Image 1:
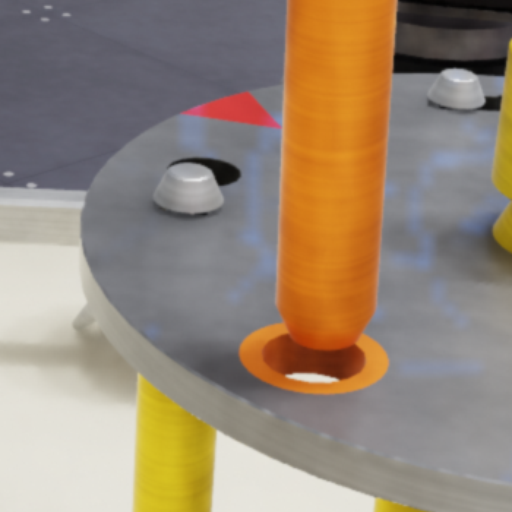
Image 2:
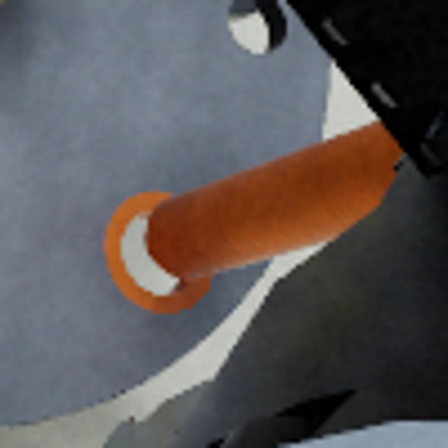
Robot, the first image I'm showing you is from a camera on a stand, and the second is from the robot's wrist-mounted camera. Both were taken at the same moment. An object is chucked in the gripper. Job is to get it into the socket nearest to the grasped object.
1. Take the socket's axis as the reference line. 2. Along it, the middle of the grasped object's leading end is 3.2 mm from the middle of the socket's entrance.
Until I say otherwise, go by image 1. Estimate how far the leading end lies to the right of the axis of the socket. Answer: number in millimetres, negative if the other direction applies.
+1.0
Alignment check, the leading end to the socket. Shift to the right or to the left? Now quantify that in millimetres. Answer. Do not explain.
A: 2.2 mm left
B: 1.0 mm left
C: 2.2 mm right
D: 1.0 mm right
B
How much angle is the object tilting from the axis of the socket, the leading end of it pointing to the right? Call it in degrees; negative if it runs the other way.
+2.1
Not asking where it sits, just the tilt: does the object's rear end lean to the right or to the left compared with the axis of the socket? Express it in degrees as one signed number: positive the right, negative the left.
-2.1
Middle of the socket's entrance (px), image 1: [314, 356]
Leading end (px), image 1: [324, 333]
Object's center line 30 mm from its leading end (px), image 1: [337, 98]
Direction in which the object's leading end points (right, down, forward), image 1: [-0.09, 0.89, 0.46]
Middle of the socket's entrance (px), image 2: [161, 252]
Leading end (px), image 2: [171, 241]
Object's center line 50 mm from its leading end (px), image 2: [361, 180]
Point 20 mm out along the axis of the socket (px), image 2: [227, 226]
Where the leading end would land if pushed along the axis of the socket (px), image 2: [161, 245]
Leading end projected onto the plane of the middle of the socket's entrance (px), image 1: [322, 356]
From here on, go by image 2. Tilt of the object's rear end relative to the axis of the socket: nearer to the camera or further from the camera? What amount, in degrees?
Nearer, 1.0 deg
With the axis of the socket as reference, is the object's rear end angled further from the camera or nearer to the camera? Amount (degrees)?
Nearer, 1.0 deg
